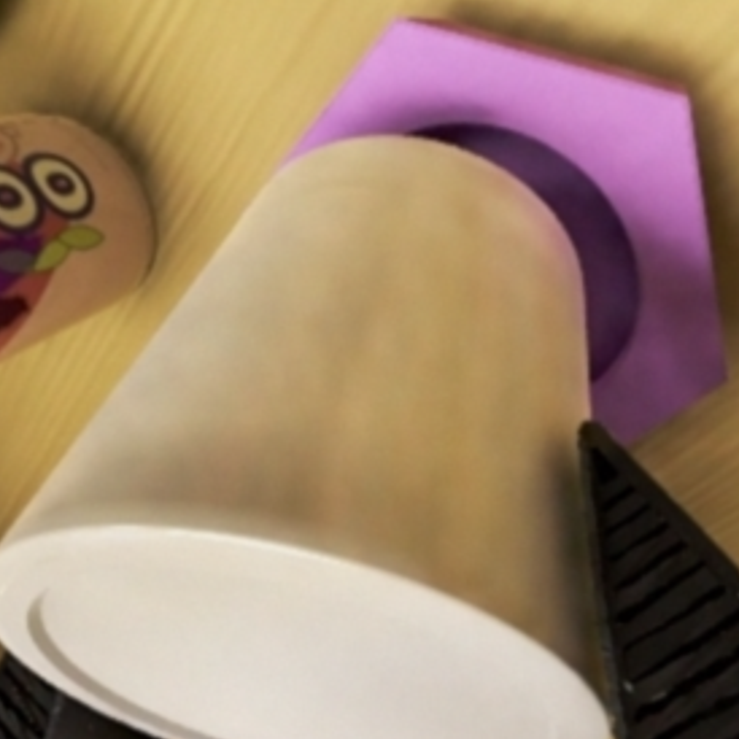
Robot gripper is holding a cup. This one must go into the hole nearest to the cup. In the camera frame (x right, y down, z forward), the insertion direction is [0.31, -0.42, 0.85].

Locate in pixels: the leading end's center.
x=410, y=288
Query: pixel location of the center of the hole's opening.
x=468, y=293
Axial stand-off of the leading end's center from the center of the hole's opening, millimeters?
13.3 mm
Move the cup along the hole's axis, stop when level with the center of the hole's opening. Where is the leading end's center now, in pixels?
x=427, y=271
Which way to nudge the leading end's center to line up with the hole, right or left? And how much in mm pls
10.5 mm right
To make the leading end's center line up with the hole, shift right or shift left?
right
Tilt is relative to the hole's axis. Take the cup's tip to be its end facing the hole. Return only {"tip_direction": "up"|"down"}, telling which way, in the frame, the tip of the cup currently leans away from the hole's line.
{"tip_direction": "up"}
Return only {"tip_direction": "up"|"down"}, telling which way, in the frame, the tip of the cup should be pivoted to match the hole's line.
{"tip_direction": "down"}
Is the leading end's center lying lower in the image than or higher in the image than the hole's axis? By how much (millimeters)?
4.7 mm higher
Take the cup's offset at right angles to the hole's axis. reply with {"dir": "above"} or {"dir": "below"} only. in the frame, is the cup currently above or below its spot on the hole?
{"dir": "above"}
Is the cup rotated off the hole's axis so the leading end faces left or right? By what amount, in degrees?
8° left
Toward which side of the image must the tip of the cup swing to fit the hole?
Right
